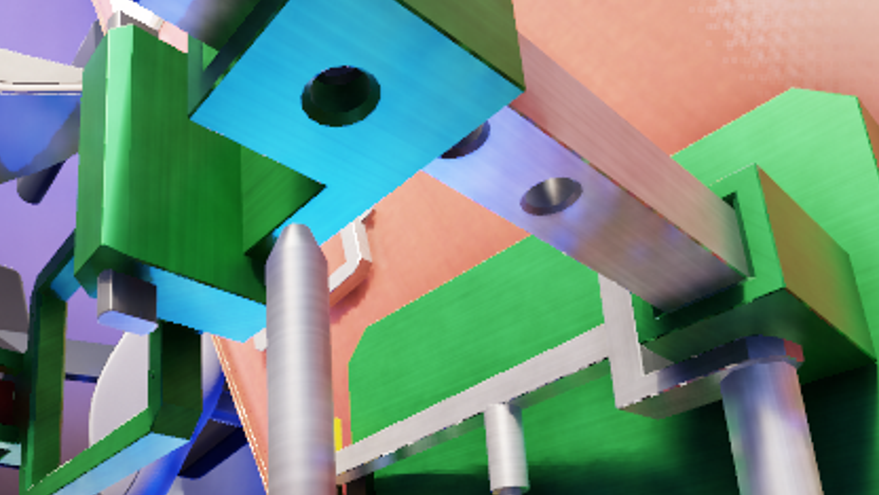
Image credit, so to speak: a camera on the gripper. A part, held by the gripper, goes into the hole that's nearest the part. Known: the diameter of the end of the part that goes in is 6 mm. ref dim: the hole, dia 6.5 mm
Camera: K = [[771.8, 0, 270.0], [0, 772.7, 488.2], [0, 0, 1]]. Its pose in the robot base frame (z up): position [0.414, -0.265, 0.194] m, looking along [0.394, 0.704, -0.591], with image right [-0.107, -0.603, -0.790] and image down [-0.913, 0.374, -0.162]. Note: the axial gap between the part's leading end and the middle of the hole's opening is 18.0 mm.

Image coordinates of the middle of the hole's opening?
(340, 96)
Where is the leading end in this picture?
(296, 229)
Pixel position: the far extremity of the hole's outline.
(341, 120)
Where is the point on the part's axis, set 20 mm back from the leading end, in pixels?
(300, 422)
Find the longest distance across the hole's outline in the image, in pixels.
66 px
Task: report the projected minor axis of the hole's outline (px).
48 px
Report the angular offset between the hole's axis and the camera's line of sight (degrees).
47 degrees
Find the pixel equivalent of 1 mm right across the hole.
9.4
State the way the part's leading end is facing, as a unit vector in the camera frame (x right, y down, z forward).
[-0.01, -0.96, 0.29]
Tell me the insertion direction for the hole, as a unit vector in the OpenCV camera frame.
[-0.04, -0.96, 0.28]
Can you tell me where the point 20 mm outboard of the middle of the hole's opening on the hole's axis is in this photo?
(352, 261)
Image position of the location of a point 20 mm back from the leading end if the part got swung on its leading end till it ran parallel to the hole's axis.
(306, 422)
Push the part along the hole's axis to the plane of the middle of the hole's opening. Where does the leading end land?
(288, 79)
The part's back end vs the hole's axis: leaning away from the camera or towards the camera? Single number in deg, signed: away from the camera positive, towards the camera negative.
-1
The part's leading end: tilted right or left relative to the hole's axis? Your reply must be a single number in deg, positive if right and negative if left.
+1
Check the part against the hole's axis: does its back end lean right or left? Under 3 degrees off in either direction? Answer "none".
none
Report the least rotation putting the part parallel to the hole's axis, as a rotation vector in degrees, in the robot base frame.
[0, -1, 1]
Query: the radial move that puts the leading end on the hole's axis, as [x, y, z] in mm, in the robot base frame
[-0.1, -1.5, -6.0]
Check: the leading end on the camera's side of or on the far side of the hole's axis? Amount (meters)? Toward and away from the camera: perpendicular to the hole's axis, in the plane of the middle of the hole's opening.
camera's side, 0.003 m
